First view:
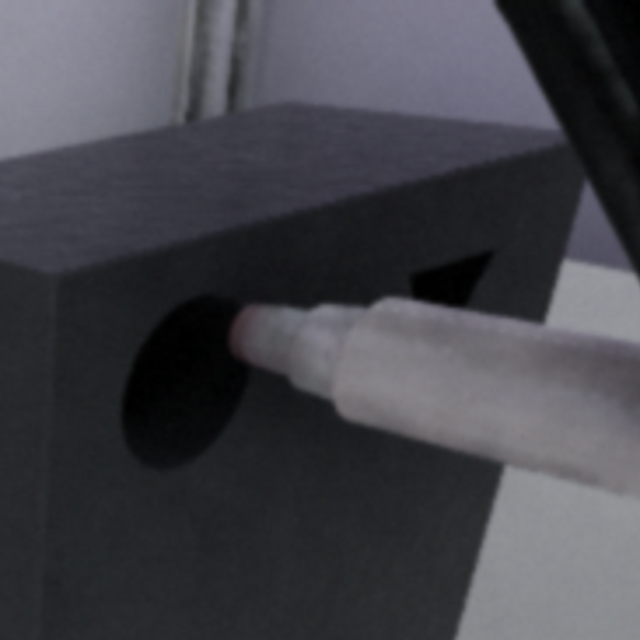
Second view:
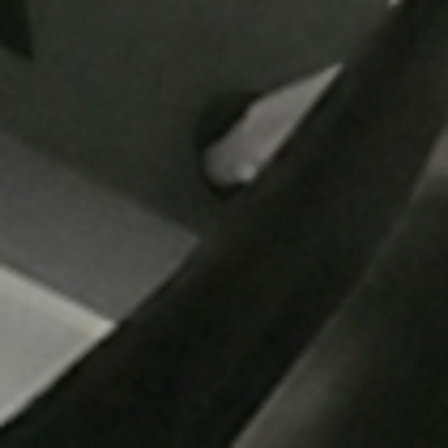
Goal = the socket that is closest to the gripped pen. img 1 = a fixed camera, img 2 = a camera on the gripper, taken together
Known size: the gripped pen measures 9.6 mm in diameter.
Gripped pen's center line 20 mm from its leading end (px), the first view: [462, 381]
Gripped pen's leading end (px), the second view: [216, 166]
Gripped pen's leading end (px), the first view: [237, 329]
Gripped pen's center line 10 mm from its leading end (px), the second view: [265, 146]
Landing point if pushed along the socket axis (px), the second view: [211, 168]
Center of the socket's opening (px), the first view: [188, 385]
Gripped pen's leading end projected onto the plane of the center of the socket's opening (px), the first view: [228, 326]
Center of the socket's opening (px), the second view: [247, 151]
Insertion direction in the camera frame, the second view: [-0.60, 0.29, 0.74]
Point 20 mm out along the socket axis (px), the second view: [360, 109]
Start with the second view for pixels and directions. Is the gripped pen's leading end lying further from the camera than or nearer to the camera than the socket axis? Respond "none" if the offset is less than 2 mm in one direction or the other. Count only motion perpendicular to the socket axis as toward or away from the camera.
Nearer
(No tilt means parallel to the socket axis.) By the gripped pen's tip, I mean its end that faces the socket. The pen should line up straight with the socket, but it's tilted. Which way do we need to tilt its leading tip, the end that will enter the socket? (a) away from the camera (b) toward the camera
b
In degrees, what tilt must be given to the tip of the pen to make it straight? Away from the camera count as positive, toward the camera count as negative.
-3°
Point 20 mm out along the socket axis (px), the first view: [390, 456]
